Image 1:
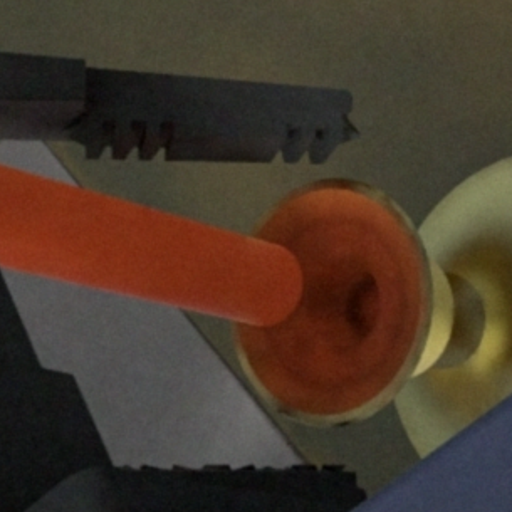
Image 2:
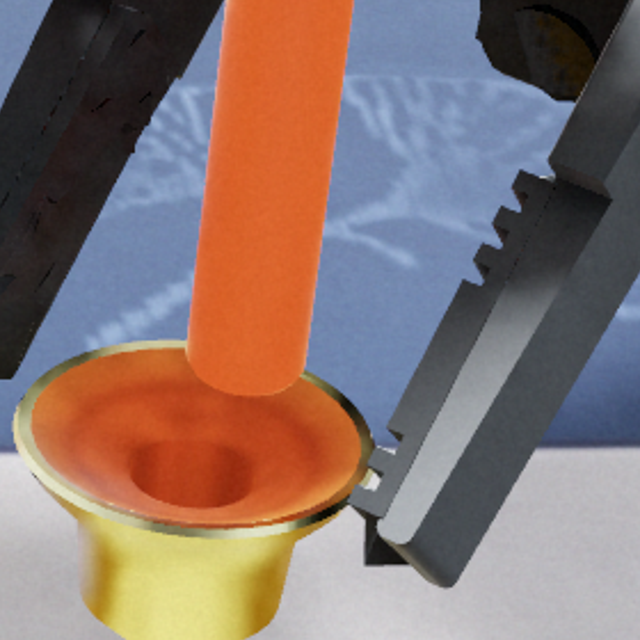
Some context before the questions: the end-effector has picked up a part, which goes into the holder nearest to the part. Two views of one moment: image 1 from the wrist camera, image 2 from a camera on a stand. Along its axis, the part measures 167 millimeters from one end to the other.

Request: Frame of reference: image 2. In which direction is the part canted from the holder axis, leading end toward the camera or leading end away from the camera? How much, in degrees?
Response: 3.4° away
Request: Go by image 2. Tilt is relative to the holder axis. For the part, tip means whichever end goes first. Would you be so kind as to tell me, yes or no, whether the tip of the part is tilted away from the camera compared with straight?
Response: Yes
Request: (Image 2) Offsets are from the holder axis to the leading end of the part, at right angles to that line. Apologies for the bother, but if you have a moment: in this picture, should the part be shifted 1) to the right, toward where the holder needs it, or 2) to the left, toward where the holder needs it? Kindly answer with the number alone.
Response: 2
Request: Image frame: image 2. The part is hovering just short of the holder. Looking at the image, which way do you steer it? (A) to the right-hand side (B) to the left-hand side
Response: B
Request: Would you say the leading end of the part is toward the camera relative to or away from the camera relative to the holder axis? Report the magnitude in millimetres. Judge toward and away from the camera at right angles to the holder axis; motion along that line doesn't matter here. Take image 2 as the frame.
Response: 3 mm away
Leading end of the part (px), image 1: (271, 286)
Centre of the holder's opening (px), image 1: (323, 299)
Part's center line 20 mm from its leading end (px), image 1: (186, 263)
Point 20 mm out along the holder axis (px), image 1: (237, 285)
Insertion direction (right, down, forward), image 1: [0.65, 0.23, 0.73]
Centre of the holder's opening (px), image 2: (197, 430)
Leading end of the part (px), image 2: (244, 365)
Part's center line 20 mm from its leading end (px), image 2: (266, 191)
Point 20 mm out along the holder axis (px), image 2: (216, 252)
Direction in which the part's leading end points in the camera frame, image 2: [-0.18, 0.79, 0.58]
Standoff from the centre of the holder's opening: 6 mm
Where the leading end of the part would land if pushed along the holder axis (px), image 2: (238, 419)
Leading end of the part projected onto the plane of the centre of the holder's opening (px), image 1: (297, 290)
